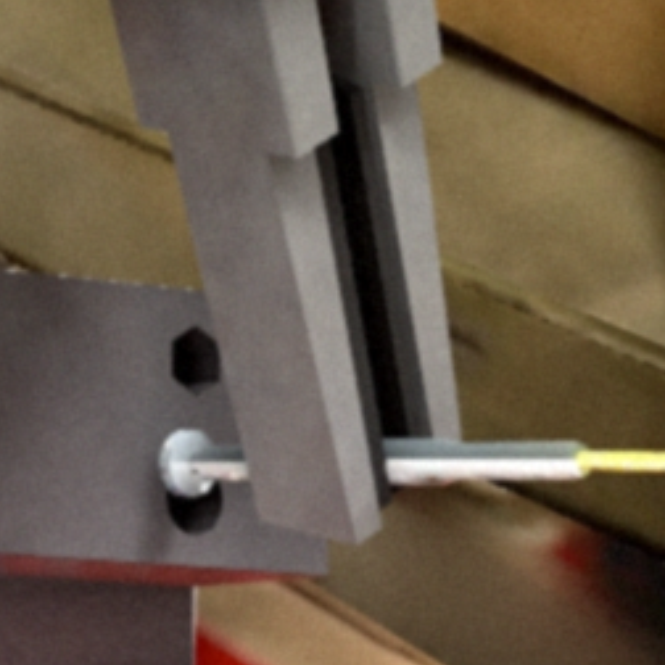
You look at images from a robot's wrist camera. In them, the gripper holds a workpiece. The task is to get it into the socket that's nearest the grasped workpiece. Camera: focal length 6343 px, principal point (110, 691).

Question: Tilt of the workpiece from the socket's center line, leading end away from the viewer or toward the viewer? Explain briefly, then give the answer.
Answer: Leading end at (180, 463)
50 mm back along its center line: (523, 462)
If it were straight, that would be at (496, 434)
The difference has a component of 25.8 px away from the viewer
At about 7.3 px/mm, that's 25.8 / 7.3 = 3.5 mm
Its back end leans asin(3.5 / 50) = 4° that way, so its leading end points toward the viewer
Answer: toward

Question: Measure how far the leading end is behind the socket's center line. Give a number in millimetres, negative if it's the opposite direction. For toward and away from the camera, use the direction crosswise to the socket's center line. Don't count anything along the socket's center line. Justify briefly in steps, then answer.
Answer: Leading end at (180, 463), socket at (194, 498)
Gap along the axis ≈ 0.3 mm
Pushed straight in, it lands at (179, 463)
Its miss has a component of 12.2 px toward the viewer
Scale that way ≈ 7.19 px/mm
Offset = 12.2 / 7.19 = 1.7 mm
Answer: -1.7

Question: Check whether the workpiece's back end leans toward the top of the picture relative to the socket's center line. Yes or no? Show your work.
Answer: Leading end at (180, 463)
50 mm back along its center line: (523, 462)
If it were straight, that would be at (496, 434)
The difference has a component of 30.8 px toward the bottom of the picture
At about 9.91 px/mm, that's 30.8 / 9.91 = 3.1 mm
Its back end leans asin(3.1 / 50) = 4° that way, so its leading end points toward the top of the picture
Answer: no
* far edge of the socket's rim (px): (222, 496)
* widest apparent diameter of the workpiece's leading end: 66 px
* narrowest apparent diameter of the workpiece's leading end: 47 px
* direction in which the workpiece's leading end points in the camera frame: [-0.68, -0.02, 0.73]
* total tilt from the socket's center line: 5 deg
